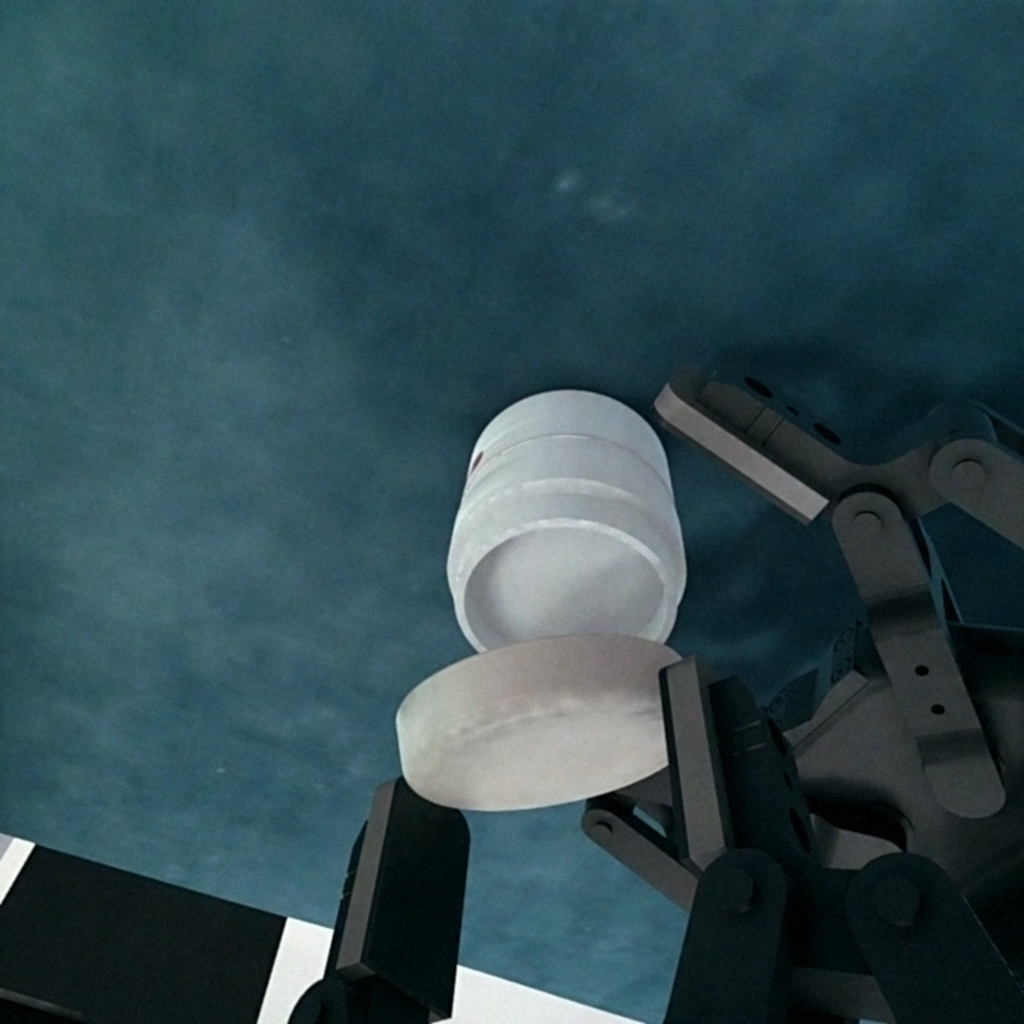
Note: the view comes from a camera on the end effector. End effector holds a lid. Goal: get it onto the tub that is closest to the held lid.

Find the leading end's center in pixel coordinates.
(542, 701)
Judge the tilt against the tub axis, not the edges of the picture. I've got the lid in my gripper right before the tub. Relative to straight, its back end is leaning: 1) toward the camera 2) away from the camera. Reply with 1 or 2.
2
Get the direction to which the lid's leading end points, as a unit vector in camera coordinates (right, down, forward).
[-0.16, -0.81, 0.57]
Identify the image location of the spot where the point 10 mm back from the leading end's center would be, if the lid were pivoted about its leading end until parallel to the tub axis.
(540, 743)
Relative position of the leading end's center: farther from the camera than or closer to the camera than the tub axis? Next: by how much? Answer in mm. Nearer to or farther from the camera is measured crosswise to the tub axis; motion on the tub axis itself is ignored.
9.3 mm farther
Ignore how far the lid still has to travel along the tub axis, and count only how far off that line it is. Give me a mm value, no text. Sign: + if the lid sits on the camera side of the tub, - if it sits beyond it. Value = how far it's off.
-9.3
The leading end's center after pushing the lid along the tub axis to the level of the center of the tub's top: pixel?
(545, 641)
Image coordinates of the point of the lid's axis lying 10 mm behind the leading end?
(552, 752)
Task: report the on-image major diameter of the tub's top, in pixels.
221
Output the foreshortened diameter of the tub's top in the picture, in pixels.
164
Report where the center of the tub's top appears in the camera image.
(564, 608)
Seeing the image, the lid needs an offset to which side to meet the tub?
The right
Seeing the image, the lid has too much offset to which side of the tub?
The left
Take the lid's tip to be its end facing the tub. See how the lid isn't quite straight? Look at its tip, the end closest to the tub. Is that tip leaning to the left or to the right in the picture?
Left
